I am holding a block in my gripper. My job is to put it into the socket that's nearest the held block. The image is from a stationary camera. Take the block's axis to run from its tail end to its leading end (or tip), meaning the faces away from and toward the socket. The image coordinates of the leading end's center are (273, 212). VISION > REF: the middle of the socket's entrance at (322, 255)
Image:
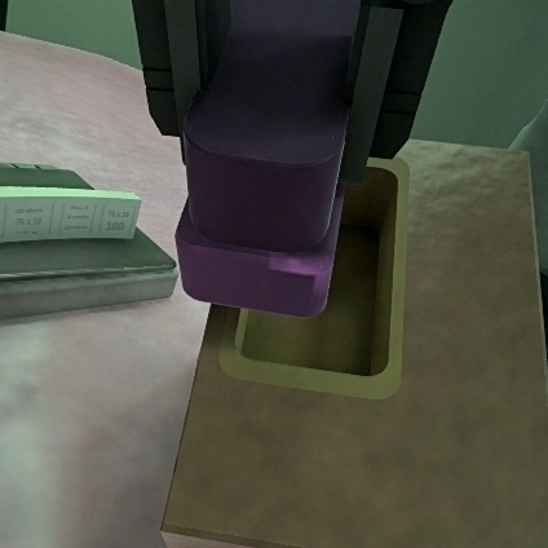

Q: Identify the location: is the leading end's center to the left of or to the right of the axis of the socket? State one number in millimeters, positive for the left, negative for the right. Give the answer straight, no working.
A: +14
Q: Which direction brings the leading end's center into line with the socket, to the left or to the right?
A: right
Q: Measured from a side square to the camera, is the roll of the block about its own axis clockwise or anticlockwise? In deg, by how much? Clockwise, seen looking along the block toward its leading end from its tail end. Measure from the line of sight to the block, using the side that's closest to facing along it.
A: clockwise, 7°
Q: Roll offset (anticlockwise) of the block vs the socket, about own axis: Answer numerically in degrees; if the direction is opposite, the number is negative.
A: -2
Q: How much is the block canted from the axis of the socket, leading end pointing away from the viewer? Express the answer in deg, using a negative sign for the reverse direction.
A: -3
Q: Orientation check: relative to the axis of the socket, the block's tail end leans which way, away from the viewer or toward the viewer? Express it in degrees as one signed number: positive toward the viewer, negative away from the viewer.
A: -3
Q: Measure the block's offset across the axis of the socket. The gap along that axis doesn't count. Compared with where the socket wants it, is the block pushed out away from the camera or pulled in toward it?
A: Pushed out
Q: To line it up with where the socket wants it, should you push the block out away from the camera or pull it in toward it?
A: Pull in
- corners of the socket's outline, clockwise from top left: (270, 155), (398, 169), (387, 379), (231, 357)
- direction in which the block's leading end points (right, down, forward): [0.01, 0.52, 0.85]
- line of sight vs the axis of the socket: 39°
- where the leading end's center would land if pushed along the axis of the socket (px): (271, 237)
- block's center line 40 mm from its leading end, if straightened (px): (285, 63)
